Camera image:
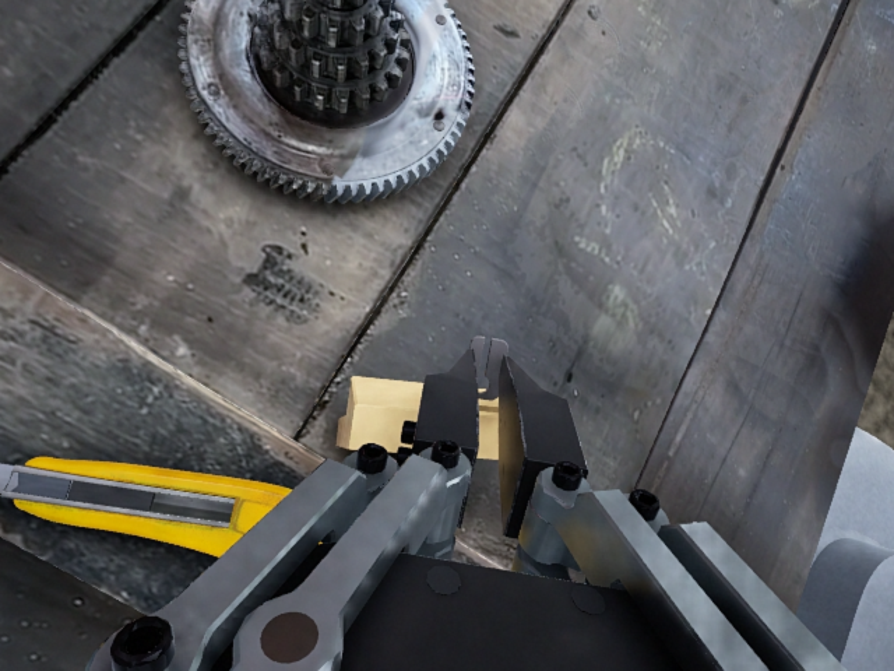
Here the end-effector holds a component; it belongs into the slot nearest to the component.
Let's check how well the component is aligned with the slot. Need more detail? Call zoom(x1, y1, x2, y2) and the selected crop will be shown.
zoom(410, 300, 550, 440)
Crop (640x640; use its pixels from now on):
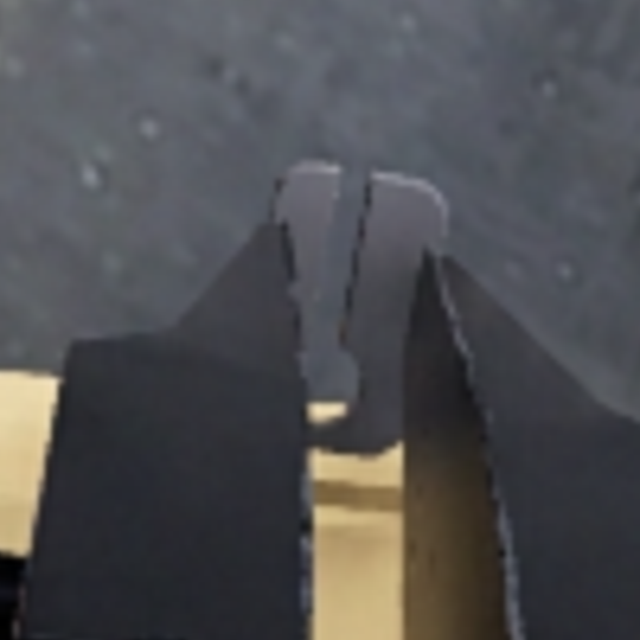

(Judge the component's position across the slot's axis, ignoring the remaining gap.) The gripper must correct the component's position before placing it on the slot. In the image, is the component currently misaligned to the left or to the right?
To the left

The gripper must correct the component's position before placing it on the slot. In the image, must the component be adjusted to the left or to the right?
To the right

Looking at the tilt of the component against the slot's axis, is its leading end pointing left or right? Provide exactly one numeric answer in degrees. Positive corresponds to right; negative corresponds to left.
-1
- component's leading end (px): (313, 447)
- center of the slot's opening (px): (321, 493)
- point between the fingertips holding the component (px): (345, 263)
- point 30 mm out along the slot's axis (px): (402, 48)
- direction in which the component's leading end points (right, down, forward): [-0.16, 0.95, 0.26]
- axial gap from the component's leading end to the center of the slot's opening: 3.0 mm
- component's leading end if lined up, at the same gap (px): (329, 449)
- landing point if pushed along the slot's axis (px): (305, 491)
